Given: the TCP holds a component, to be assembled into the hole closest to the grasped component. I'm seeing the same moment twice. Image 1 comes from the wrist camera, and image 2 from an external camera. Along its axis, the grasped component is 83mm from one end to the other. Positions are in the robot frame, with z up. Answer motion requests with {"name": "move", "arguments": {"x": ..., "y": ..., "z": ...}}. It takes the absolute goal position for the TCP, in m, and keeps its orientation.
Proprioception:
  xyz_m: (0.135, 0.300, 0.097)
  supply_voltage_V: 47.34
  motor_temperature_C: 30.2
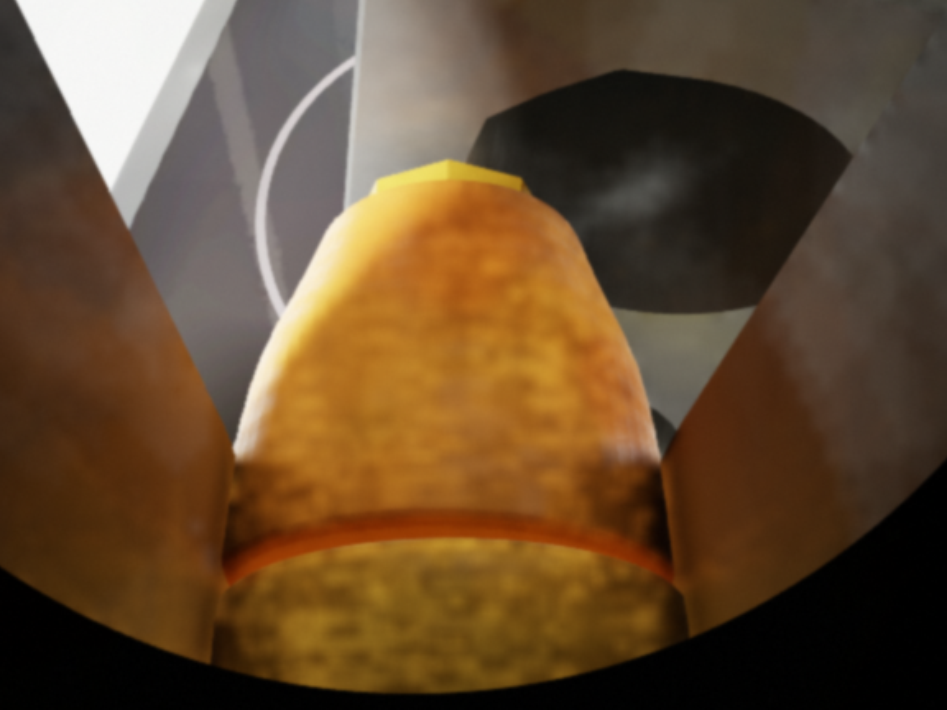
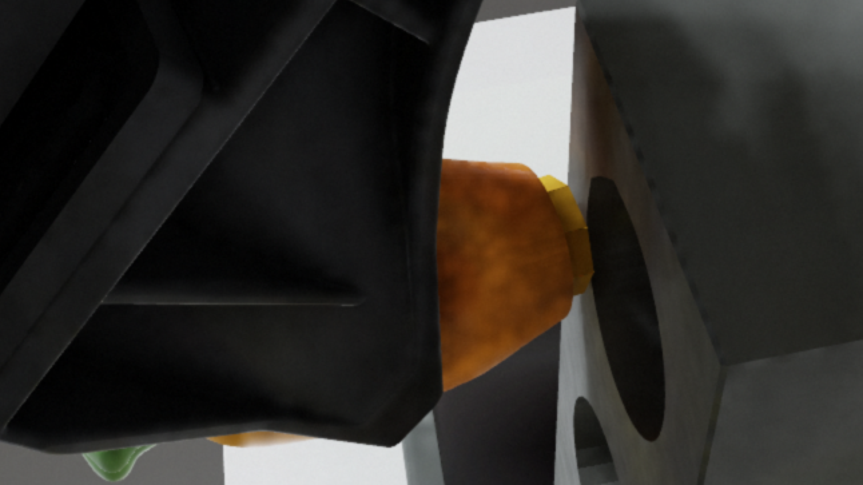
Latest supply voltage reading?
47.34 V
